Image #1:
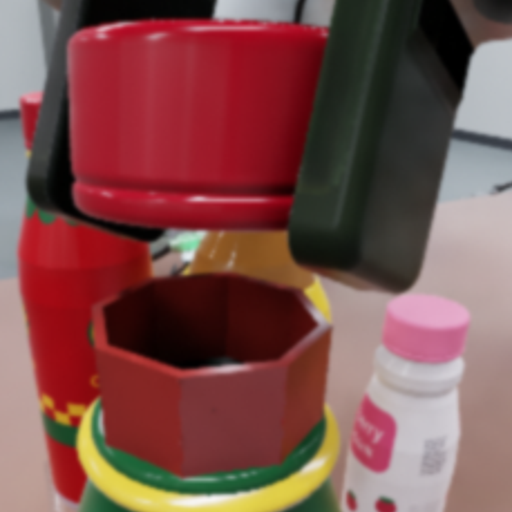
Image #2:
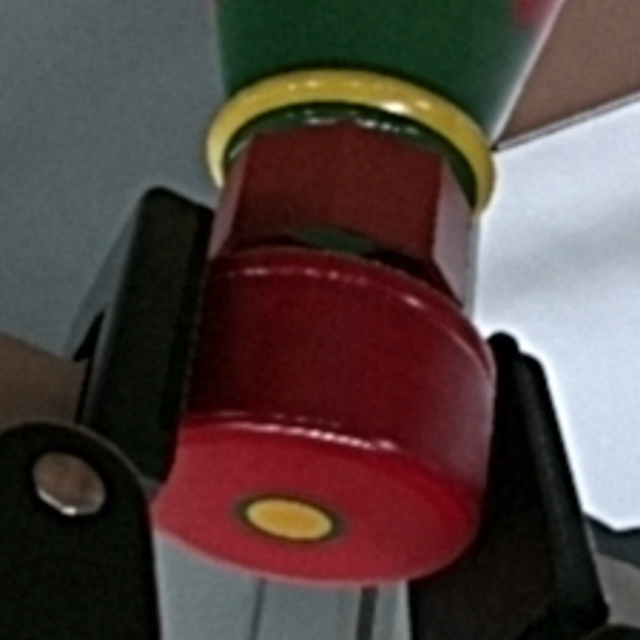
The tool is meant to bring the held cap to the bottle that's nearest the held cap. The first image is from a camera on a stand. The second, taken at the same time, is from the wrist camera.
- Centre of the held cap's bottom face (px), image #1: [222, 211]
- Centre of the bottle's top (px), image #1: [208, 315]
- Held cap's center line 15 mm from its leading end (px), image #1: [225, 78]
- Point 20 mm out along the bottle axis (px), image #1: [207, 147]
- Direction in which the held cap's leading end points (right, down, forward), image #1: [-0.03, 0.93, 0.37]
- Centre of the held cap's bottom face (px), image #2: [320, 356]
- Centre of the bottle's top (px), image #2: [331, 293]
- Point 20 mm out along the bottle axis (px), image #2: [304, 457]
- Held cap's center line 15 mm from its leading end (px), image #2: [295, 484]
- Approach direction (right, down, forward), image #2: [0.13, -0.78, 0.61]
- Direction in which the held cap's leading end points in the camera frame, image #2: [0.13, -0.67, 0.73]
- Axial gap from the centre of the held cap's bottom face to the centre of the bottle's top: 11 mm
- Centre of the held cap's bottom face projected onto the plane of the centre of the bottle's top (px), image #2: [334, 264]
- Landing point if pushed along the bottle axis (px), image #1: [221, 294]
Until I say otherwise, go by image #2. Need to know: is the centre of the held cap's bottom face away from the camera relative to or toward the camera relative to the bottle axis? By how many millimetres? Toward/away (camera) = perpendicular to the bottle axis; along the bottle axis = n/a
Toward, 7 mm
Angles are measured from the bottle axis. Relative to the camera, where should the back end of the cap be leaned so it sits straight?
Away from the camera
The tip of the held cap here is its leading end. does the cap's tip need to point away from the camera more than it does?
no
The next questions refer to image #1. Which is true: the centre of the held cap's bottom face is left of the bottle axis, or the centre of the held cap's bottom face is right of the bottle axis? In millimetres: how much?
Right, 2 mm
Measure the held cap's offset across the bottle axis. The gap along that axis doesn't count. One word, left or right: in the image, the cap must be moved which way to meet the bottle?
left
